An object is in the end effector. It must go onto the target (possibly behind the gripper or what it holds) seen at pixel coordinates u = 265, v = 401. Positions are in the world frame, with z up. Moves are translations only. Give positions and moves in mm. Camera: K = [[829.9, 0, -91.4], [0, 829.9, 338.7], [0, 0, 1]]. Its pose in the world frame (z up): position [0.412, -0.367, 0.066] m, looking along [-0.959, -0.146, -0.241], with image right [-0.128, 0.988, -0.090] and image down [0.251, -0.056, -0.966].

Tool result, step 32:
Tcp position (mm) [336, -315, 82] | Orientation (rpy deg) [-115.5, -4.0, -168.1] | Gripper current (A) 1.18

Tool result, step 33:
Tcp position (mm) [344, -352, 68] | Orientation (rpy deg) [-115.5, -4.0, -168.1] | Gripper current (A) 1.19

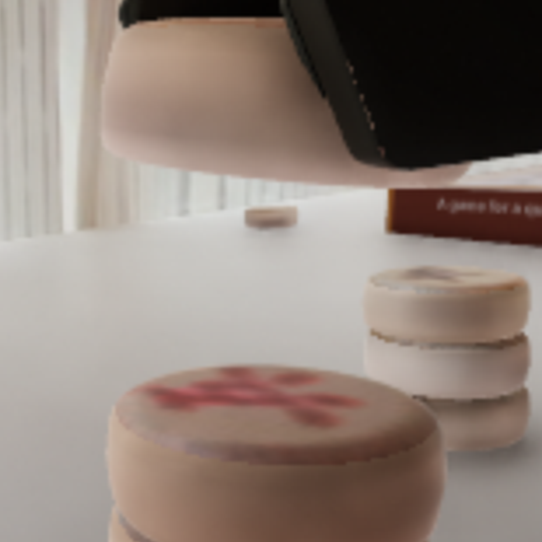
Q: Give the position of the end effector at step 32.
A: [336, -315, 82]
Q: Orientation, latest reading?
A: [-115.5, -4.0, -168.1]
